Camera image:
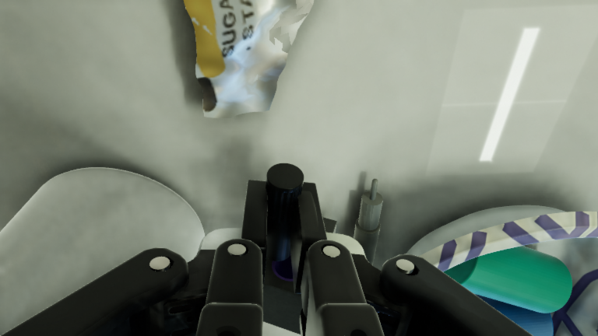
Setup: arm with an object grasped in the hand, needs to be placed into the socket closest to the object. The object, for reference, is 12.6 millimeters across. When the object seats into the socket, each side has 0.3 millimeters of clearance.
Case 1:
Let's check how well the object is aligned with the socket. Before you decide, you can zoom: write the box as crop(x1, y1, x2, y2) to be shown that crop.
crop(180, 110, 370, 300)
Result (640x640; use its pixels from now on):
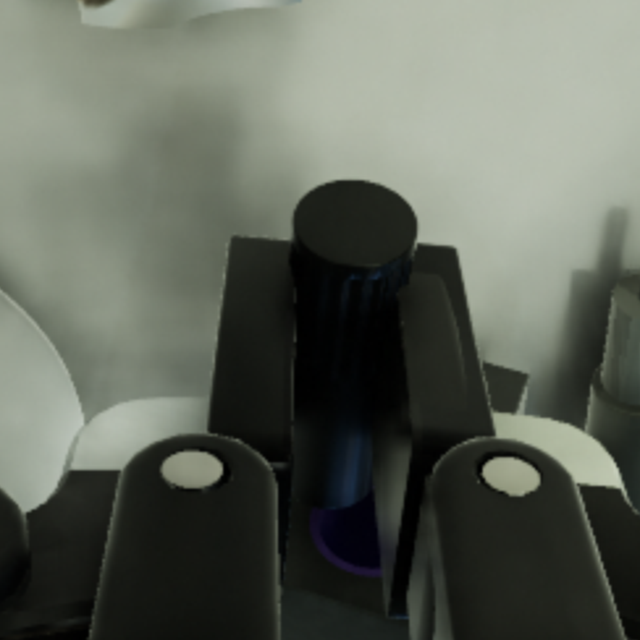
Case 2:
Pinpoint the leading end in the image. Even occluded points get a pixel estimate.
(327, 466)
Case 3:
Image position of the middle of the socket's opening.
(373, 521)
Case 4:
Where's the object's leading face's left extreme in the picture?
(275, 462)
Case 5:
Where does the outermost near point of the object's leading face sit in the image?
(325, 510)
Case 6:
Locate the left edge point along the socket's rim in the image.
(318, 520)
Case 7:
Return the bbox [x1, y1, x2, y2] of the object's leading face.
[276, 424, 379, 510]
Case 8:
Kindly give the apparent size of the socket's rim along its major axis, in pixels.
110 px
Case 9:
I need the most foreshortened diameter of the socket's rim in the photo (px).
90 px
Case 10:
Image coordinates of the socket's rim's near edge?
(372, 568)
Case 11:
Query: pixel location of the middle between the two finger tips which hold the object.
(336, 325)
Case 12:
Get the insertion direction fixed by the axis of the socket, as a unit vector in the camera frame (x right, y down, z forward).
[-0.05, 0.78, 0.63]
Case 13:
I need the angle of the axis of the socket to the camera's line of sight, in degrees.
37°
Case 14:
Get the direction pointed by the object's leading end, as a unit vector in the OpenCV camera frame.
[-0.11, 0.73, 0.68]
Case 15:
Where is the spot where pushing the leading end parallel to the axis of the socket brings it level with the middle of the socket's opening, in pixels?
(327, 489)
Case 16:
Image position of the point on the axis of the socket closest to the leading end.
(374, 498)
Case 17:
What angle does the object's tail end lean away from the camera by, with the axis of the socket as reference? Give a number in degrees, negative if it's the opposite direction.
-4
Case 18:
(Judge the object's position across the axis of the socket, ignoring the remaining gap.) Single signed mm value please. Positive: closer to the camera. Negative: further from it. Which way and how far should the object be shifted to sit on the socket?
4.6
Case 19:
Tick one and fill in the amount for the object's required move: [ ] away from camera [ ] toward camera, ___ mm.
Toward camera, 4.6 mm
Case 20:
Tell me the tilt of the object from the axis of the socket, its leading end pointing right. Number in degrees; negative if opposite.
-3
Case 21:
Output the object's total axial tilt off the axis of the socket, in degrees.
5°
